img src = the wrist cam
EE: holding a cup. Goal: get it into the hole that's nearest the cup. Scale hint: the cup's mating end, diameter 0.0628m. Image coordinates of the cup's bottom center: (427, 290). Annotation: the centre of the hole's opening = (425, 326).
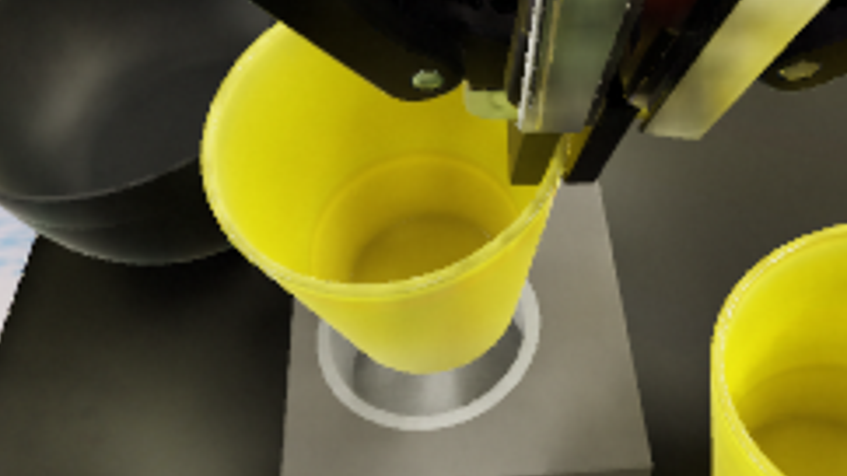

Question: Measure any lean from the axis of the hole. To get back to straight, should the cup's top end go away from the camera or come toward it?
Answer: Away

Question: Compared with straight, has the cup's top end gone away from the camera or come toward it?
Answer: Toward

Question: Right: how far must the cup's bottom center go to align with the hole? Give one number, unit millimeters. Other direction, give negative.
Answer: -4.2

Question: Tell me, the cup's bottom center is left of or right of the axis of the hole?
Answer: right

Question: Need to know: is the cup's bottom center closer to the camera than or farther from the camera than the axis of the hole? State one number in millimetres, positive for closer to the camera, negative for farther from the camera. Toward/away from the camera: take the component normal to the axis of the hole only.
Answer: -2.9

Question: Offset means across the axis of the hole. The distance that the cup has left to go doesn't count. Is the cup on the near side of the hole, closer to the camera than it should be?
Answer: No

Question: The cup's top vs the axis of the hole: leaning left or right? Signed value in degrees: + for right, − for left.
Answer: 0

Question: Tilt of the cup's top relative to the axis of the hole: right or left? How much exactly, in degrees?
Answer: 0°

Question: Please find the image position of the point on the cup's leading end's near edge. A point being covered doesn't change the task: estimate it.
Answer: (453, 370)

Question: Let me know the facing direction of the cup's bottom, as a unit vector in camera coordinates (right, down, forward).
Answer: [0.18, 0.35, 0.92]

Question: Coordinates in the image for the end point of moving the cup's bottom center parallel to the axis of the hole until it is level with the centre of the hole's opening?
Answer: (435, 314)
